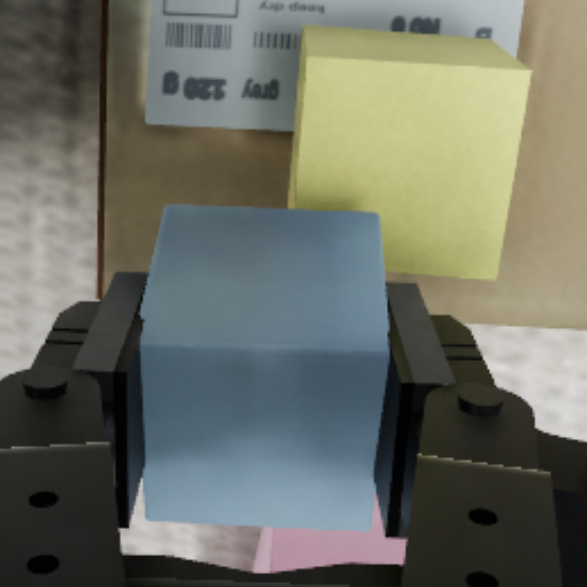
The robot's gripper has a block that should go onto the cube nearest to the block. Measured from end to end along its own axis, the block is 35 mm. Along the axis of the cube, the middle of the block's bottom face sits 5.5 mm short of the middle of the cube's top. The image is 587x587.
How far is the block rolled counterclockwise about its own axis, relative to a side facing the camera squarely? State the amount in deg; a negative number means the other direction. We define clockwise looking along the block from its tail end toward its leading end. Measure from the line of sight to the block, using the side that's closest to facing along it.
2
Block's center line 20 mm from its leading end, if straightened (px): (265, 346)

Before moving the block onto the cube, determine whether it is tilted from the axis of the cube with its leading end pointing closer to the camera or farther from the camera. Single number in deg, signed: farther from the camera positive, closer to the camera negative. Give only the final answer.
-13

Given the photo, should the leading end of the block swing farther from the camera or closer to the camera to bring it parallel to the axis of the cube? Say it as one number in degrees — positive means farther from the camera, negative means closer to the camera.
13
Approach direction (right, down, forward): [0.04, -0.40, 0.92]
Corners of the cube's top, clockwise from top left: (305, 53), (533, 69), (497, 282), (287, 266)

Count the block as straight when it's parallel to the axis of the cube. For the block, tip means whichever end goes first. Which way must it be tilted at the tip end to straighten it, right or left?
left

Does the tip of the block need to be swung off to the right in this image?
No.

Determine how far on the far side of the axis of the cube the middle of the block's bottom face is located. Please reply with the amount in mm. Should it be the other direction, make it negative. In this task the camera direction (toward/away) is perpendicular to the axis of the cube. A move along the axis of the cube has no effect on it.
17.1

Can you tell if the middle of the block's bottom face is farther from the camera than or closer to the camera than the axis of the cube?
Farther
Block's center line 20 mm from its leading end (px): (264, 373)
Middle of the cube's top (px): (405, 172)
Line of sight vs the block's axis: 36 deg
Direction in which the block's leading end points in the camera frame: [0.05, -0.60, 0.80]

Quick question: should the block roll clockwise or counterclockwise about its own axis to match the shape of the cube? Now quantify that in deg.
2 deg clockwise

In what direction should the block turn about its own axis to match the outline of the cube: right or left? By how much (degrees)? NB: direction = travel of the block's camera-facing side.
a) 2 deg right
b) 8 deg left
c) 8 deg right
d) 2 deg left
a

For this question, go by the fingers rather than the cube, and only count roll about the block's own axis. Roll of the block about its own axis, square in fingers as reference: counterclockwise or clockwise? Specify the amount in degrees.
1 deg counterclockwise
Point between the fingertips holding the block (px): (261, 352)
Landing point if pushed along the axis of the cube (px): (270, 283)
